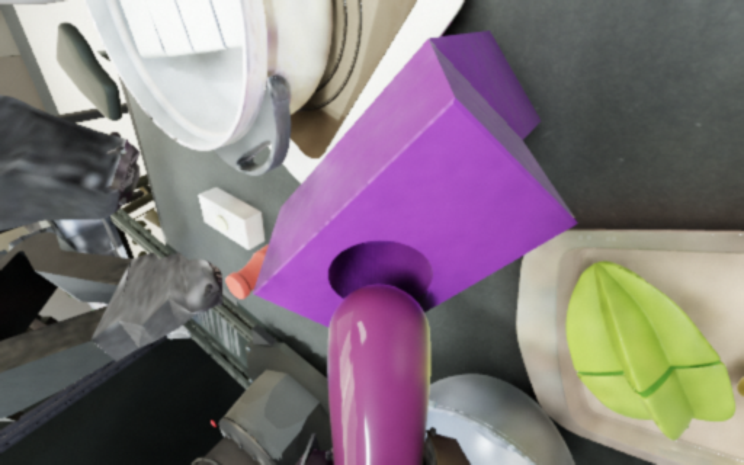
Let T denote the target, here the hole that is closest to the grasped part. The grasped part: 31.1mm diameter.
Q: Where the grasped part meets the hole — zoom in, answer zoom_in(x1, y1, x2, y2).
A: zoom_in(200, 145, 520, 465)
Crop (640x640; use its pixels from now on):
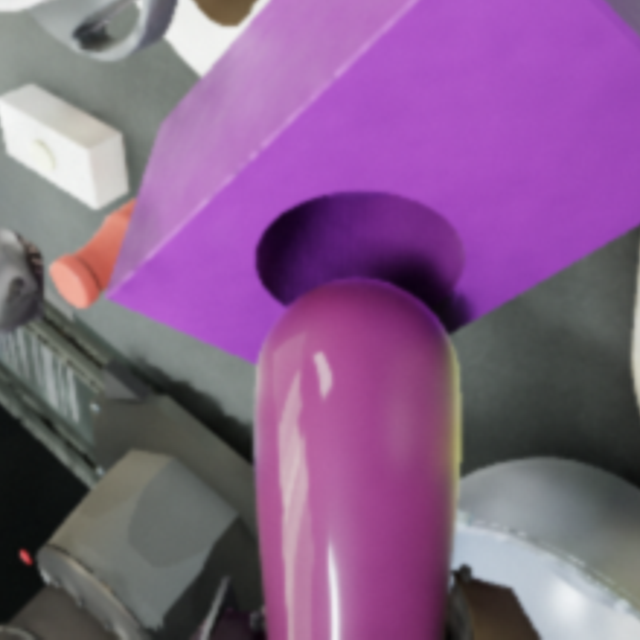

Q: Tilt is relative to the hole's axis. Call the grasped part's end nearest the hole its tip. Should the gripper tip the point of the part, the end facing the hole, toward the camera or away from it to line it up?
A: Away from it

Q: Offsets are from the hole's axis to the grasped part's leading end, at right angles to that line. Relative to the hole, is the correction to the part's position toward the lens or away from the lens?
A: Toward the lens

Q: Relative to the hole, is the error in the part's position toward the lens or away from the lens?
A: Away from the lens

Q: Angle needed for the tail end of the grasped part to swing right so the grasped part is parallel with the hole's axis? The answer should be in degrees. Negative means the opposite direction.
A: 1

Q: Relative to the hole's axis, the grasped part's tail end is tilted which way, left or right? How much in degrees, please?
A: Left, 1°

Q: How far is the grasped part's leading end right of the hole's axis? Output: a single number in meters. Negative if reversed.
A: -0.0004
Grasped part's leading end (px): [357, 282]
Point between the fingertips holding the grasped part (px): [356, 613]
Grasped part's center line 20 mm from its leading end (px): [357, 409]
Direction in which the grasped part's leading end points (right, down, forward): [0.01, -0.89, 0.46]
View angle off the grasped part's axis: 72°
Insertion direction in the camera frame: [0.01, -0.68, 0.73]
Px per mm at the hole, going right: 6.0
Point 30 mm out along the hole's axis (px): [362, 441]
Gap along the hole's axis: 0.0021 m
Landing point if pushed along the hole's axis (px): [357, 273]
